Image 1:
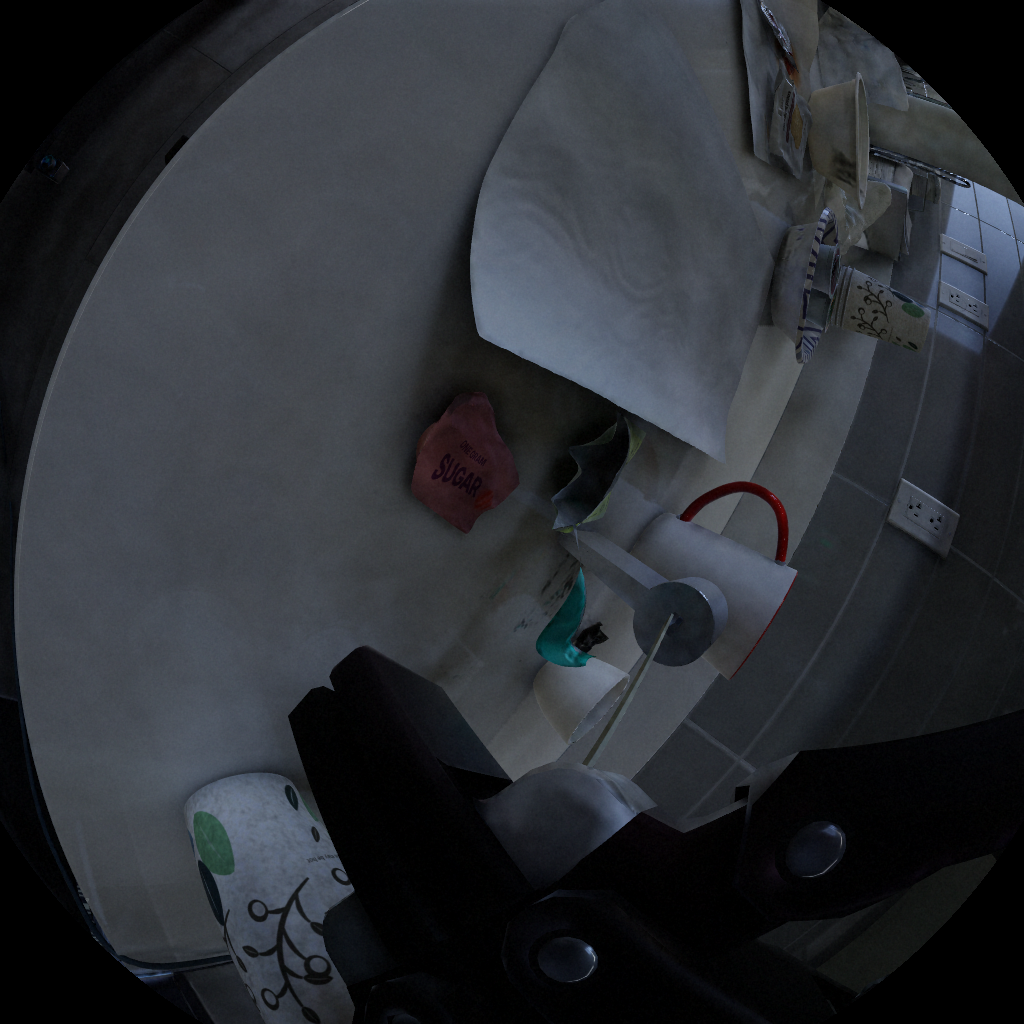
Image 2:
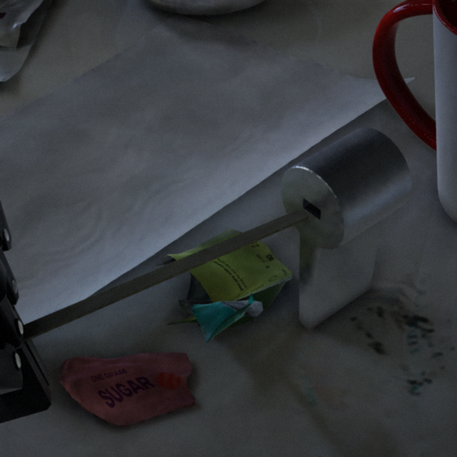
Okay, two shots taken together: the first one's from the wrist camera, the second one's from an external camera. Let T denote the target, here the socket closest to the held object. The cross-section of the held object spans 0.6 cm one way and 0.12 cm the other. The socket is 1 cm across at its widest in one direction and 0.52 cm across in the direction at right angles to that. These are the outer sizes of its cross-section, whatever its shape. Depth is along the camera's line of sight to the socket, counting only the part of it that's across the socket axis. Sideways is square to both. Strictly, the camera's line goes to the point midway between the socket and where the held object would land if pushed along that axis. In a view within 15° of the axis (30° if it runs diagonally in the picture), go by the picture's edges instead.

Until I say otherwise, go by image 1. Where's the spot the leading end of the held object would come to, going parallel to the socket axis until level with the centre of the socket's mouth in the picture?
(670, 617)

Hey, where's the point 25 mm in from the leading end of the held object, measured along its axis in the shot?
(660, 637)

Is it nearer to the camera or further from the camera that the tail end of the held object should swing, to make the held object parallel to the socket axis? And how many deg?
4 degrees further

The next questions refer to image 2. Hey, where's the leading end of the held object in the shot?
(305, 213)

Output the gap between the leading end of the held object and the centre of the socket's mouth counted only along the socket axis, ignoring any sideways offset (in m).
0.0016

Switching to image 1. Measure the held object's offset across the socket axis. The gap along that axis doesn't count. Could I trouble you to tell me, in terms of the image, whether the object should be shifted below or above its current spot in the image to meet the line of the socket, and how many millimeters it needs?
Below, 3.0 mm

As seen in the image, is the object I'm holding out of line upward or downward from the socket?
upward

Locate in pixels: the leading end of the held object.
(669, 618)

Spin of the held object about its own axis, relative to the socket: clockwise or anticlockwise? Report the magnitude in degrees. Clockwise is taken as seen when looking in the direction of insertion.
1 degree clockwise

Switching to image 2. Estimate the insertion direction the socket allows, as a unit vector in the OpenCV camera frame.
[0.75, -0.45, 0.48]

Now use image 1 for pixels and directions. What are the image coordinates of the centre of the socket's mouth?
(672, 624)

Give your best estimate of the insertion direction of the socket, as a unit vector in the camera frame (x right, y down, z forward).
[0.62, 0.10, 0.78]

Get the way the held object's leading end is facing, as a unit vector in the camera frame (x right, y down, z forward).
[0.48, -0.03, 0.87]

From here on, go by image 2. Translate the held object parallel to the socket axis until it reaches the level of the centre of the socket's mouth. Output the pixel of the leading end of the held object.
(308, 211)

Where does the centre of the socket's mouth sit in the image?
(311, 208)

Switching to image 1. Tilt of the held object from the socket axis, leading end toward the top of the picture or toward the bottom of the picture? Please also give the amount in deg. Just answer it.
11 degrees up

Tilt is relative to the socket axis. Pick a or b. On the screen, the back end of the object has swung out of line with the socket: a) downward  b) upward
a

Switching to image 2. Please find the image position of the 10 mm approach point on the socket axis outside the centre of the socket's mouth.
(293, 220)

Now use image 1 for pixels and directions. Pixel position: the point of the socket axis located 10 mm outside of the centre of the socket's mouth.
(665, 628)

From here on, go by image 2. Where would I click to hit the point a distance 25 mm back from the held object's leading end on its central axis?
(261, 232)
